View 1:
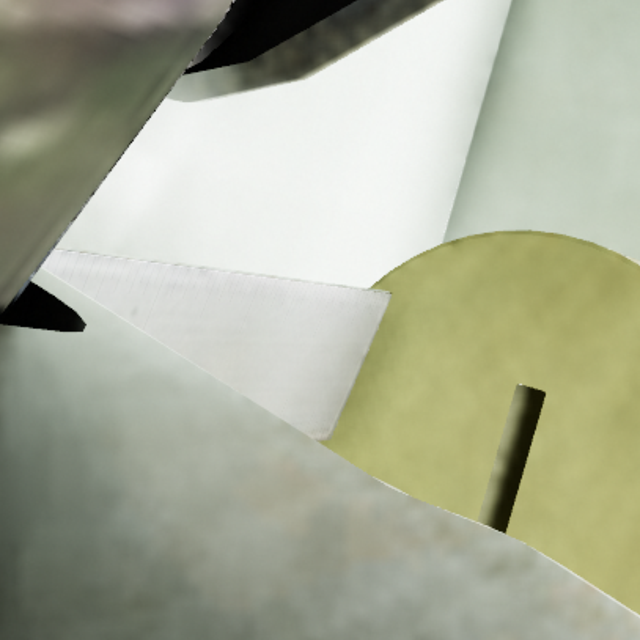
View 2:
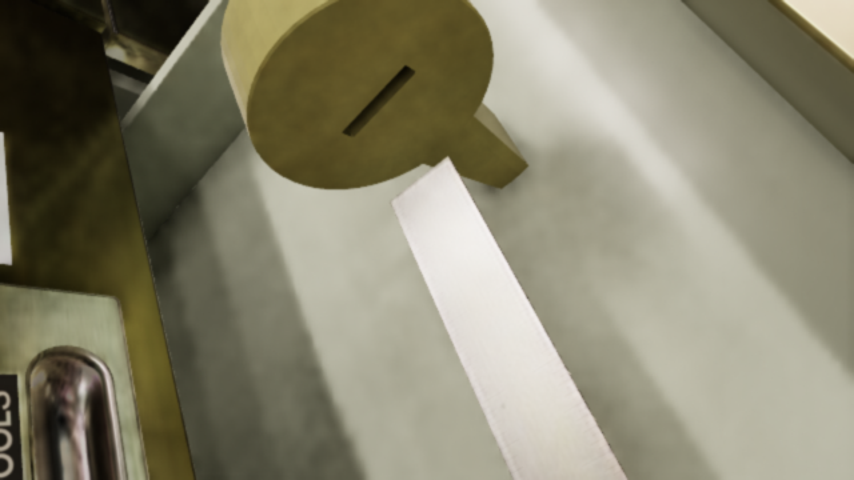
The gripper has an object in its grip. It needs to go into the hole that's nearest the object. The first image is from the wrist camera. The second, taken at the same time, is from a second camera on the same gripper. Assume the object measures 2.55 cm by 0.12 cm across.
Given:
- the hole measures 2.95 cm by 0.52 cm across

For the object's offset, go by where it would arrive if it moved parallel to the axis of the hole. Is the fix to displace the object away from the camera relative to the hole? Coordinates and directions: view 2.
No
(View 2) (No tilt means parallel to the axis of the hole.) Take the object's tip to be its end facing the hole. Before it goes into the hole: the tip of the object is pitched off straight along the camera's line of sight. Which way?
Away from the lens
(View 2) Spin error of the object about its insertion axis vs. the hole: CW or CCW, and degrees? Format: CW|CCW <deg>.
CW 8
